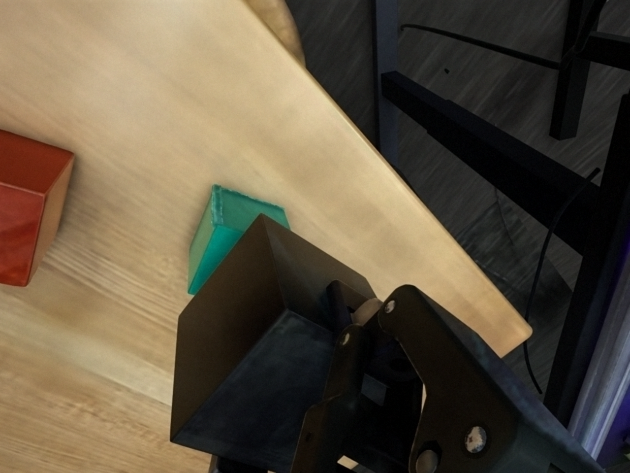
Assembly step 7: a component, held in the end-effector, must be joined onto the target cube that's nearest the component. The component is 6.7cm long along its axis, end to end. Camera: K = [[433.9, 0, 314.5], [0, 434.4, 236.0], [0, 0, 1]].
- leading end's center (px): [275, 296]
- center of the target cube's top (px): [241, 271]
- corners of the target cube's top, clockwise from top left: [213, 222], [299, 248], [265, 312], [183, 294]
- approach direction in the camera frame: [-0.22, -0.50, 0.84]
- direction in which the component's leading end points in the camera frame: [-0.22, -0.48, 0.85]
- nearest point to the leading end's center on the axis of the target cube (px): [245, 295]
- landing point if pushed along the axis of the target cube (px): [269, 271]
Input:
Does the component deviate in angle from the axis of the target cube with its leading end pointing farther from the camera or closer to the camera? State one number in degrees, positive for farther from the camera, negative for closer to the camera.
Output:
1
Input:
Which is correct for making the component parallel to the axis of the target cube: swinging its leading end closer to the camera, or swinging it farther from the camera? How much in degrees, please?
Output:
1 deg closer
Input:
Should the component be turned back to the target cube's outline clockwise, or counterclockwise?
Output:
counterclockwise
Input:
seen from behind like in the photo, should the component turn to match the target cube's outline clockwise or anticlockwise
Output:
anticlockwise
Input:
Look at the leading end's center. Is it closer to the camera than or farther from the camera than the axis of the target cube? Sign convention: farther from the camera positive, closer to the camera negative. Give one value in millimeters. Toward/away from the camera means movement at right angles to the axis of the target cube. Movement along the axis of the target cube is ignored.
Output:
4
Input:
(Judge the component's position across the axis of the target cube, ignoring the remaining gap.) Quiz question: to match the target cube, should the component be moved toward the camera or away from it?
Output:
Toward it
